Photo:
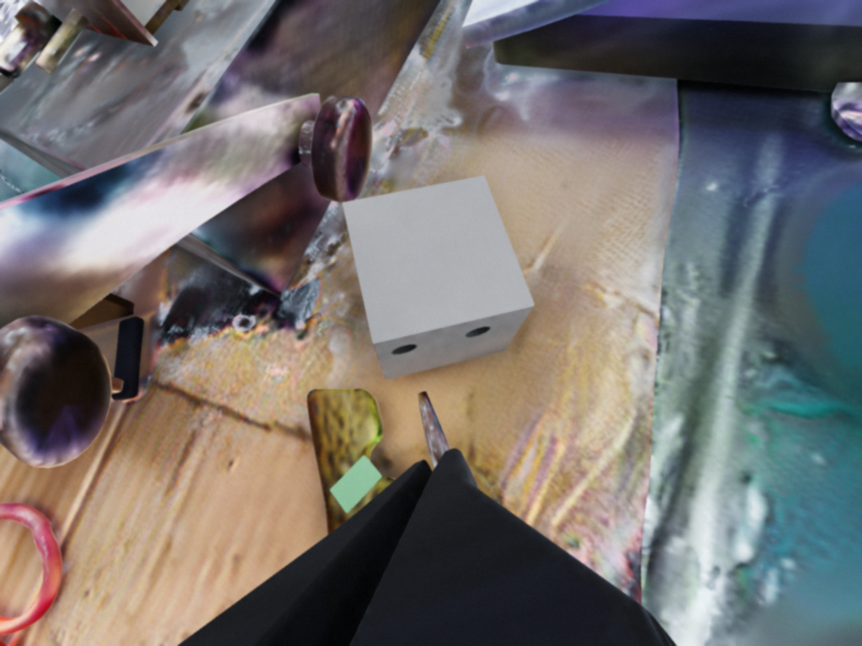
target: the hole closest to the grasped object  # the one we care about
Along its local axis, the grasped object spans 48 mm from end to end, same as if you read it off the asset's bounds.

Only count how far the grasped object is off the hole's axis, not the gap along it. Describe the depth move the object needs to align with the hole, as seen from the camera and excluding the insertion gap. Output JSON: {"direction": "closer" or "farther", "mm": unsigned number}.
{"direction": "farther", "mm": 2.0}
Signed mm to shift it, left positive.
1.8 mm
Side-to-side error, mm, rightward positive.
1.8 mm
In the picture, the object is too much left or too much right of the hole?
Too much right
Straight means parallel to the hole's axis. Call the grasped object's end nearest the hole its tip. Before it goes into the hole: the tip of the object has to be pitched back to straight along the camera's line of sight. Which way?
Toward the lens
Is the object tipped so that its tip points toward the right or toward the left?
Its tip points toward the left.
